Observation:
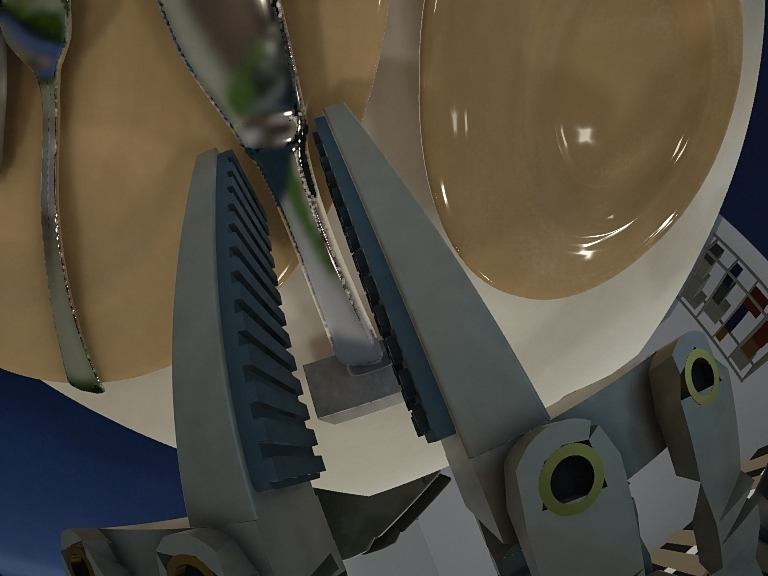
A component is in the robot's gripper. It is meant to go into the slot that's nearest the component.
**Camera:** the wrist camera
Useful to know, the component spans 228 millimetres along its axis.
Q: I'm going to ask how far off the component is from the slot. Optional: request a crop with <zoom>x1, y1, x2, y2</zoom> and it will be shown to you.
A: <zoom>290, 250, 420, 380</zoom>
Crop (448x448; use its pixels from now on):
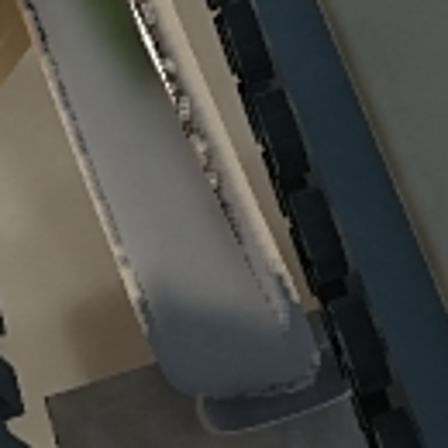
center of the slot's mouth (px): (281, 389)
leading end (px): (251, 386)
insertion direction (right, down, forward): [0.04, 0.45, 0.89]
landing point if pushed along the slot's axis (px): (251, 387)

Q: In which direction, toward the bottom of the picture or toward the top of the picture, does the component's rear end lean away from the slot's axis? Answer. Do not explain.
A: up

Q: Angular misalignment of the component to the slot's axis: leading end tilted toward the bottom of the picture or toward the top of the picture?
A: down

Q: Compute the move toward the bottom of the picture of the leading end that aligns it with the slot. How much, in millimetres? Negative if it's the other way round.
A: 0.3

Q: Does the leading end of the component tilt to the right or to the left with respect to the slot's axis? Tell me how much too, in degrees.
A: right, 3°

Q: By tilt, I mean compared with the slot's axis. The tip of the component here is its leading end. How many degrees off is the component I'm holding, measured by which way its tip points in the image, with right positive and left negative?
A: 3°

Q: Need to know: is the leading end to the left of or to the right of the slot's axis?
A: left

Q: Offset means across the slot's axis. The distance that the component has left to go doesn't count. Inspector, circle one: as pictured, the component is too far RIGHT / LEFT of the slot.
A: Left
